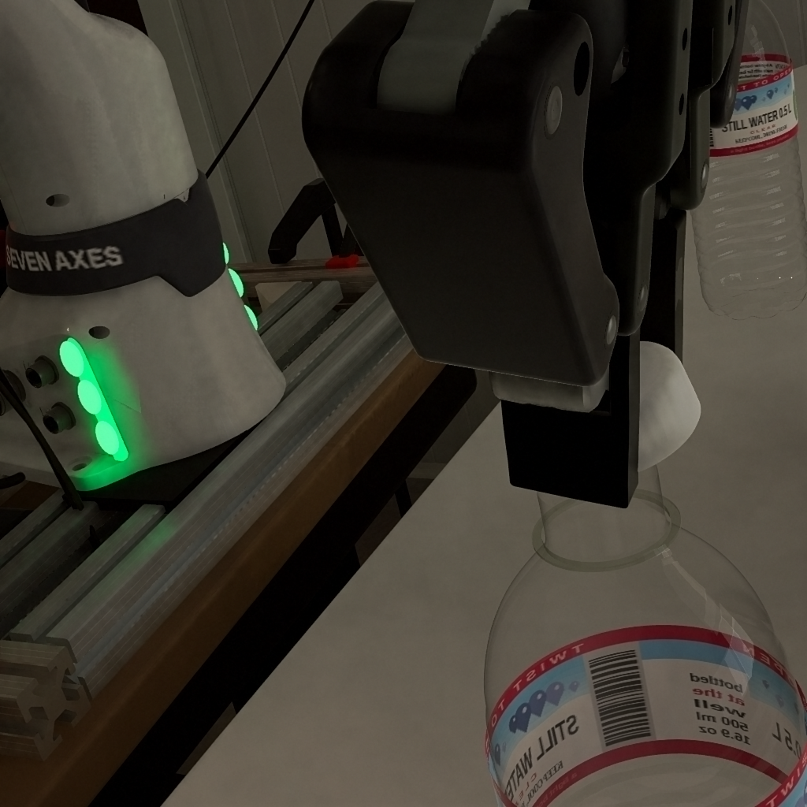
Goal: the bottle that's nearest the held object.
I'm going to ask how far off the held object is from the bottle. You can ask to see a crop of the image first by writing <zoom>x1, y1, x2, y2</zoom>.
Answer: <zoom>480, 280, 790, 590</zoom>
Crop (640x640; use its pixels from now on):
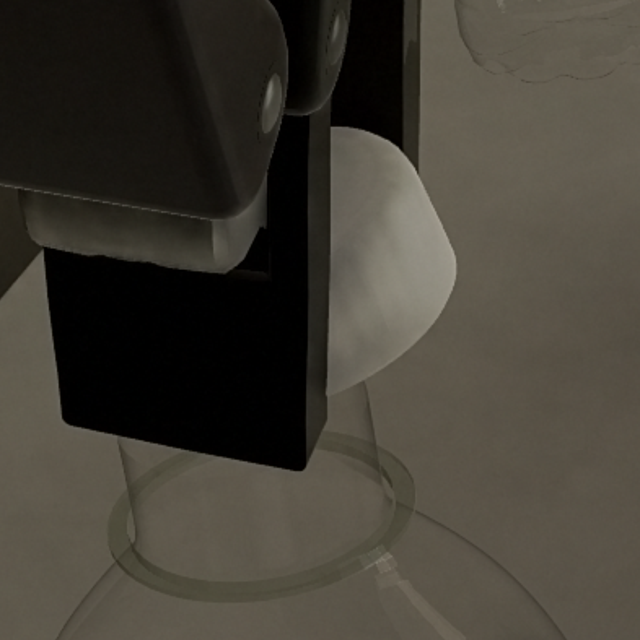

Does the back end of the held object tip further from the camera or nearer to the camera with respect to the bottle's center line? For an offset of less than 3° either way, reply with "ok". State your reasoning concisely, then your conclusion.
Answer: If it were straight, the held object would be seen about 62° from end-on
It's seen about 60° from end-on
Its back end leans 62 - 60 = 2° nearer to the camera, so its bottom points further from the camera
Final answer: ok

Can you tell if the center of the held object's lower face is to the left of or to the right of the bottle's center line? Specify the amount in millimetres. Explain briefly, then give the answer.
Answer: Bottom at x=303, y=317, bottle at x=240, y=409
Gap along the axis ≈ 6.0 mm
Pushed straight on, it lands at x=313, y=376
Its miss has a component of 77.8 px to the right
Scale that way ≈ 11.38 px/mm
Offset = 77.8 / 11.38 = 6.8 mm
Final answer: Right, 6.8 mm

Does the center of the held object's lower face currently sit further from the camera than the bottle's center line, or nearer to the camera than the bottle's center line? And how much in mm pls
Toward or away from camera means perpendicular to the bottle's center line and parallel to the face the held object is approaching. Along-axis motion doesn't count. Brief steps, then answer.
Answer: Bottom at x=303, y=317, bottle at x=240, y=409
Gap along the axis ≈ 6.0 mm
Pushed straight on, it lands at x=313, y=376
Its miss has a component of 20.5 px further from the camera
Scale that way ≈ 5.51 px/mm
Offset = 20.5 / 5.51 = 3.7 mm
Final answer: Further, 3.7 mm

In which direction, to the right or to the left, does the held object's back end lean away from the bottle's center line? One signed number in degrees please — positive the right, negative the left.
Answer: -13

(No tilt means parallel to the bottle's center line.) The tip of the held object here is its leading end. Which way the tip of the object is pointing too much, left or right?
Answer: It points too much to the right.
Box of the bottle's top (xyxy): [115, 347, 368, 477]
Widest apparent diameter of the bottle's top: 255 px
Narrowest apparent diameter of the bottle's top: 124 px
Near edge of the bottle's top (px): x=250, y=474
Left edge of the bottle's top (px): x=114, y=431
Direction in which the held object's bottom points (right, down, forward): [0.43, 0.80, 0.42]
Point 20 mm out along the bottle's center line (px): x=202, y=209
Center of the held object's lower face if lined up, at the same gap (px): x=229, y=350
